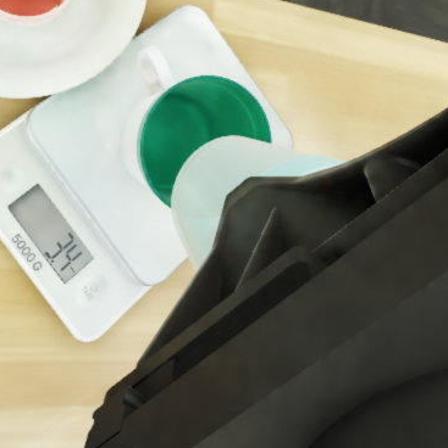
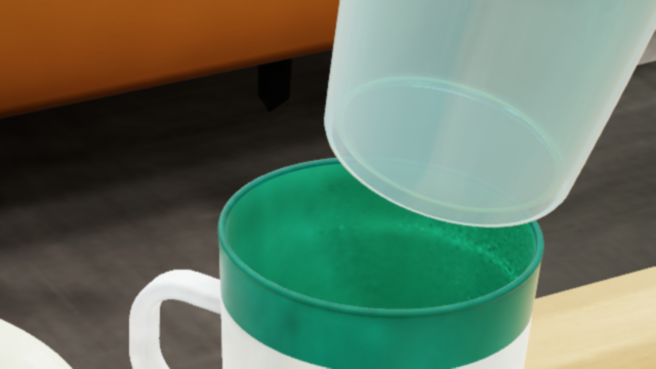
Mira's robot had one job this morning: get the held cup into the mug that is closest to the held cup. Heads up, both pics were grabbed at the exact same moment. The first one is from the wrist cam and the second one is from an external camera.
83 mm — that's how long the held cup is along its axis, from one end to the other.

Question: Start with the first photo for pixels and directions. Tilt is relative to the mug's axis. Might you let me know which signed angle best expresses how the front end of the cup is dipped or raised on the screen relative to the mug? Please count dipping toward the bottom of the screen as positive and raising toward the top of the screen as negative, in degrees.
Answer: -11°
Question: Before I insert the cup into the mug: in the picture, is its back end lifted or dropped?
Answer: Dropped
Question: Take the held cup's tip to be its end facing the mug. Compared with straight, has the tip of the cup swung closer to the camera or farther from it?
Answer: closer
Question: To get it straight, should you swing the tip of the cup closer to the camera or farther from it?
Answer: farther
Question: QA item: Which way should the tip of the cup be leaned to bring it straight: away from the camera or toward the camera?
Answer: The tip should be leaned 7° away from the camera.
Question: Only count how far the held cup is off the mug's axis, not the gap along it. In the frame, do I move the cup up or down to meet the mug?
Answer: up
